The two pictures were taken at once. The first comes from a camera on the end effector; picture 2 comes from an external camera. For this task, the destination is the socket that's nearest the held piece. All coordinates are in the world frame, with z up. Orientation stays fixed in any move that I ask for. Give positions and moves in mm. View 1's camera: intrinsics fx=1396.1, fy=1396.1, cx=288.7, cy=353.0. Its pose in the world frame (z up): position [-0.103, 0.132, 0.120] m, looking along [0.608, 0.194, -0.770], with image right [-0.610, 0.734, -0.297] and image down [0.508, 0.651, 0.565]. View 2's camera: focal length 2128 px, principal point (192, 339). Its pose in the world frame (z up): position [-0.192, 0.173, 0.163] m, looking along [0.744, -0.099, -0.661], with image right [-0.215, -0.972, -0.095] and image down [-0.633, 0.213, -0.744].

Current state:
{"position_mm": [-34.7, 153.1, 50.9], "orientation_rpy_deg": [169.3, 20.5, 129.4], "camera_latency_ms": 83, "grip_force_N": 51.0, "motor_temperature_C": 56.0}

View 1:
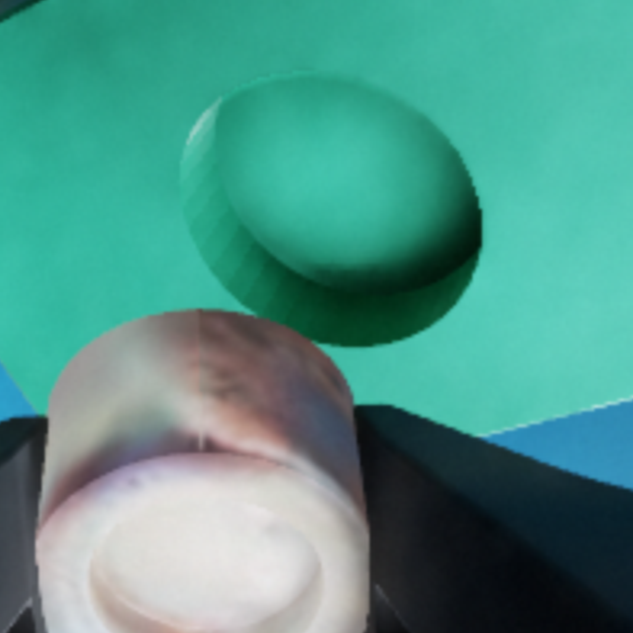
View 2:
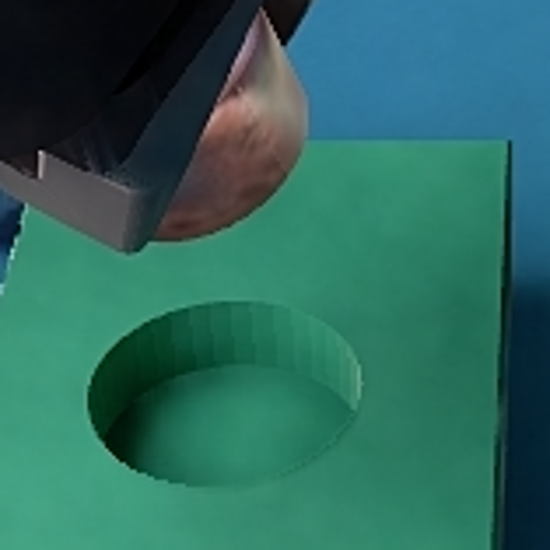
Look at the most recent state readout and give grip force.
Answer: 51.0 N
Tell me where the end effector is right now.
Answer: [-34.7, 153.1, 50.9]
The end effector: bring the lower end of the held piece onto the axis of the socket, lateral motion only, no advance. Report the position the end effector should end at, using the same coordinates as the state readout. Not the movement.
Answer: [-35.1, 153.1, 50.9]
